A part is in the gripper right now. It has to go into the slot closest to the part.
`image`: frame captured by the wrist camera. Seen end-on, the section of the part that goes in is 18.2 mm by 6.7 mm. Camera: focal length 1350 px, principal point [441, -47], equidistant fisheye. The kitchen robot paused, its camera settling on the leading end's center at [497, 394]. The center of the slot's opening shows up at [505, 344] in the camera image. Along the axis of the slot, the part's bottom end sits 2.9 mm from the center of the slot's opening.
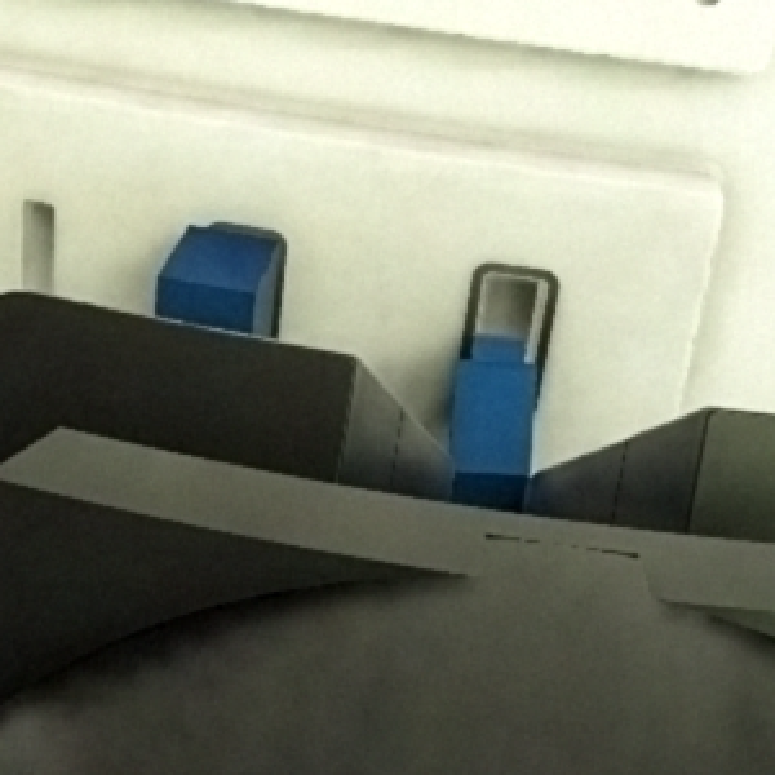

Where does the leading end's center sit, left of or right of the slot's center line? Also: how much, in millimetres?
left, 0.5 mm
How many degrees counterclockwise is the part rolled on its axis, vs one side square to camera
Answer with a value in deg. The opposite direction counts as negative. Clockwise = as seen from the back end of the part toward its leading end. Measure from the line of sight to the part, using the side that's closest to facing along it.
3
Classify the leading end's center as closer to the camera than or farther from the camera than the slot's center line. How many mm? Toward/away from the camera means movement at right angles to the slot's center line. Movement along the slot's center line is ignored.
farther, 6.0 mm
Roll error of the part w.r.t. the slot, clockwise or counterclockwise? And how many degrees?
counterclockwise, 6°
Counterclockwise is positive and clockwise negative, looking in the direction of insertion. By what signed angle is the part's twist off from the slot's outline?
+6°
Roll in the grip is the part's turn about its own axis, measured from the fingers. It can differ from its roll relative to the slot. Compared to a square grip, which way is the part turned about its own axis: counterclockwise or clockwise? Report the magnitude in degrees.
counterclockwise, 6°
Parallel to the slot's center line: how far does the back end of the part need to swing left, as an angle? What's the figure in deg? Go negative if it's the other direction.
-1
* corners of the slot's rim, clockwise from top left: [487, 274], [545, 283], [522, 410], [466, 403]
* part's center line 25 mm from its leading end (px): [487, 503]
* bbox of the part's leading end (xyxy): [470, 333, 526, 453]
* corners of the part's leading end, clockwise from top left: [474, 333], [526, 335], [520, 453], [470, 450]
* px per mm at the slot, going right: 7.6
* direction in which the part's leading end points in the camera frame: [0.09, -0.21, 0.97]
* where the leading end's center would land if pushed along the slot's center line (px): [498, 383]
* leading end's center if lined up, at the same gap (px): [504, 355]
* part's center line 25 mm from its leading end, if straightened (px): [490, 502]
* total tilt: 1°
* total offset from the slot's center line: 6.1 mm
